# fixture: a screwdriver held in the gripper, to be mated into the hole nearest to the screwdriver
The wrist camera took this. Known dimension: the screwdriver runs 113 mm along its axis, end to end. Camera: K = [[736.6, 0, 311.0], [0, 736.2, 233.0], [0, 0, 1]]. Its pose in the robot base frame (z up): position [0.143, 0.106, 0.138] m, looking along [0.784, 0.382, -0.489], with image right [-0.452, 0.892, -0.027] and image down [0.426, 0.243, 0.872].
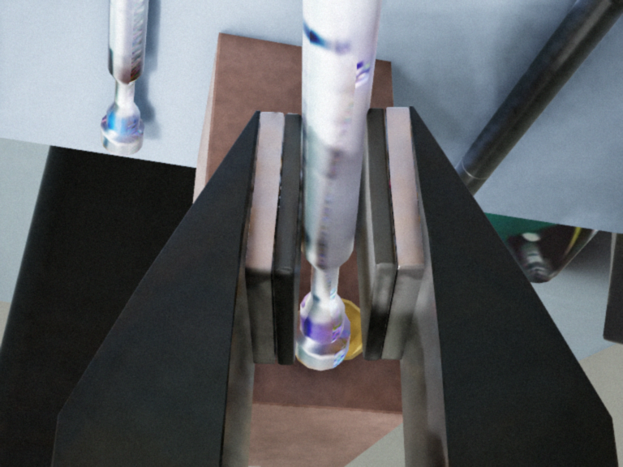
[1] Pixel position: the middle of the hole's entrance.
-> (336, 327)
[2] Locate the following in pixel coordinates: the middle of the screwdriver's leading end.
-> (320, 344)
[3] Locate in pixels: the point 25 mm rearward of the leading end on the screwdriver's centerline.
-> (324, 276)
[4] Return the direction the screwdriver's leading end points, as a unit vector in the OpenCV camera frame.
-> [-0.01, 0.55, 0.83]
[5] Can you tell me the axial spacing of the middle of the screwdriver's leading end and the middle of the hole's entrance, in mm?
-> 14
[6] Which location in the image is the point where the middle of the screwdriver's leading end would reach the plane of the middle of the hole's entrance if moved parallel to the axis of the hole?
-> (304, 368)
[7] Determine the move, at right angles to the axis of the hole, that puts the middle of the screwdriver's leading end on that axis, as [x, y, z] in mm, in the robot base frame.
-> [-1.6, 6.6, -9.4]
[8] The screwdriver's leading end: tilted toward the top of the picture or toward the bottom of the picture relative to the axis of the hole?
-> down
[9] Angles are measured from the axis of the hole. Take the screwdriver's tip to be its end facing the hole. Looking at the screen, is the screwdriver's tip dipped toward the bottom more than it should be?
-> Yes
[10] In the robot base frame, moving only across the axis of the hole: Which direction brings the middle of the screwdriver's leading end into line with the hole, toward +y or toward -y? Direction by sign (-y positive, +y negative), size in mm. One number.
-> -7
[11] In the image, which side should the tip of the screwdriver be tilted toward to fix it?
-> Left
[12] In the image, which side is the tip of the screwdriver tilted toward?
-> Right
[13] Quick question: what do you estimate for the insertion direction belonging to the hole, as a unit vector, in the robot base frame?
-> [0.97, 0.24, 0.00]
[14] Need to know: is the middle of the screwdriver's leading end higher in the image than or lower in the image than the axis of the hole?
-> lower
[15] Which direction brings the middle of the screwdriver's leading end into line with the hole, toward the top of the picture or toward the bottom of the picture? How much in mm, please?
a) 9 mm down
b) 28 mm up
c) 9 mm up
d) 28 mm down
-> c
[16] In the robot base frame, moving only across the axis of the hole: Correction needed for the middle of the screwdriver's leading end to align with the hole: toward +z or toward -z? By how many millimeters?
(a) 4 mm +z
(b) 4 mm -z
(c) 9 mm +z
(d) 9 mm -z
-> d
